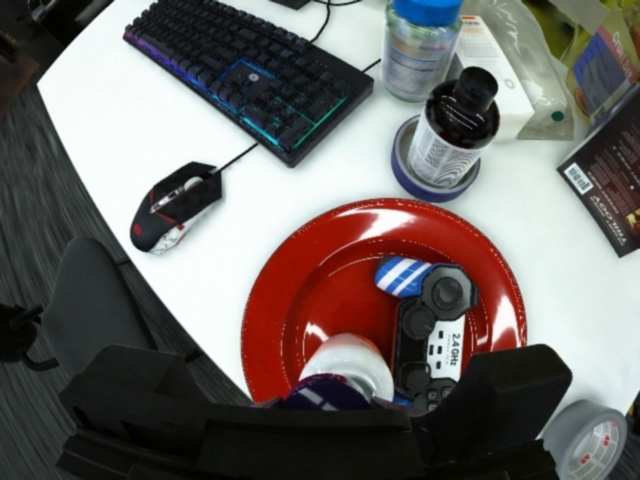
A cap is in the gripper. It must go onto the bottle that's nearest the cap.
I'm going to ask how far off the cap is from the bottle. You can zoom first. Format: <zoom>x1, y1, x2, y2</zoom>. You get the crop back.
<zoom>230, 310, 400, 480</zoom>
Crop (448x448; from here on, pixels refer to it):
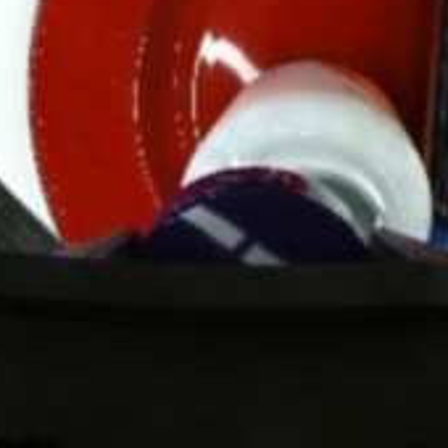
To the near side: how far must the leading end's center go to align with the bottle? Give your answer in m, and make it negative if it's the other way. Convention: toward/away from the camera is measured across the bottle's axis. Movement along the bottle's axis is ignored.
0.0021
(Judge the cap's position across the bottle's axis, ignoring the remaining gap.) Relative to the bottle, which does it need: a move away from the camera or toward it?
toward
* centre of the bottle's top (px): (301, 252)
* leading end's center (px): (253, 274)
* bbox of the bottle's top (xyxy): [211, 166, 393, 331]
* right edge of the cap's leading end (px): (368, 287)
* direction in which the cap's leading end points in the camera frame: [0.02, 0.18, 0.98]
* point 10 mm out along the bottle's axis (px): (299, 267)
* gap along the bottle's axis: 0.0126 m
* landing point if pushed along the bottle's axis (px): (258, 254)
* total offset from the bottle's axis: 0.0093 m
